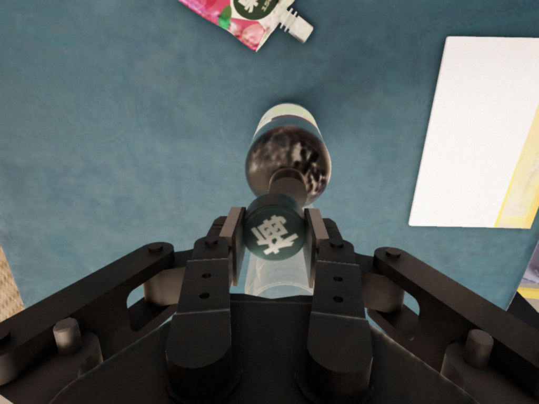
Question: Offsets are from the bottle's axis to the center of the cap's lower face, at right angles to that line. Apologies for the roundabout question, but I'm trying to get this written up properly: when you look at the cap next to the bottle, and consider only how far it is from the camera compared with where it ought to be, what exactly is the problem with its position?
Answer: It's too close to the camera
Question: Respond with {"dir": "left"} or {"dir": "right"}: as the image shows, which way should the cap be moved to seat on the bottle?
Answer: {"dir": "right"}
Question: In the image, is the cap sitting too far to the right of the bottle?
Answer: No
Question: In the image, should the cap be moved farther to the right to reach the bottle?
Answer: Yes
